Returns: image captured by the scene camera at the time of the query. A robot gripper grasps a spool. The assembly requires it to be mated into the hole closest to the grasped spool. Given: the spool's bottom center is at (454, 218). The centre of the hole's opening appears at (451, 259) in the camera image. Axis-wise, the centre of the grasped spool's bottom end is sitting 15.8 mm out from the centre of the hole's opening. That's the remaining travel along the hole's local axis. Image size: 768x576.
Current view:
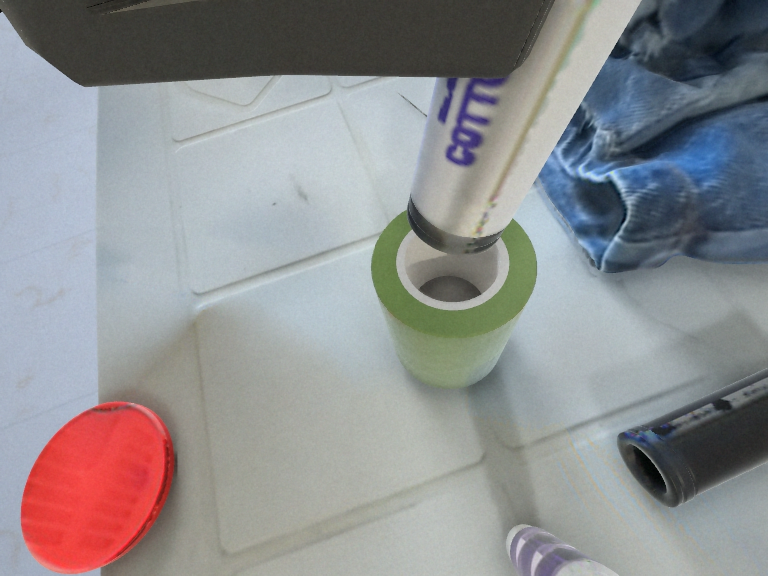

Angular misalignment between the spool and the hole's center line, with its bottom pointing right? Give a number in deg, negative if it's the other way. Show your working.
Bottom at (454, 218)
20 mm back along its center line: (488, 131)
If it were straight, that would be at (459, 138)
The difference has a component of 29.6 px right
At about 6.51 px/mm, that's 29.6 / 6.51 = 4.5 mm
Its rear end leans asin(4.5 / 20) = 13° that way, so its bottom points left
Final answer: -13
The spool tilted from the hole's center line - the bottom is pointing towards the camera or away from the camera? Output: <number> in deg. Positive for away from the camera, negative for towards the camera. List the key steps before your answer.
If it were straight, the spool would be seen about 38° from end-on
It's seen about 46° from end-on
Its rear end leans 46 - 38 = 8° away from the camera, so its bottom points towards the camera
Final answer: -8
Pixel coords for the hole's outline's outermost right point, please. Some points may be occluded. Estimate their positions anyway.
(500, 261)
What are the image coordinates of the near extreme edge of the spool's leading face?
(452, 255)
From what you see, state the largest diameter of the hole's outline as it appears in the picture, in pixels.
96 px
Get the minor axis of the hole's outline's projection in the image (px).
81 px
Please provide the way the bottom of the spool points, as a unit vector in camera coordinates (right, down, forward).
[-0.12, 0.53, 0.84]
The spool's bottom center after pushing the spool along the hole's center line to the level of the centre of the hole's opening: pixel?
(451, 258)
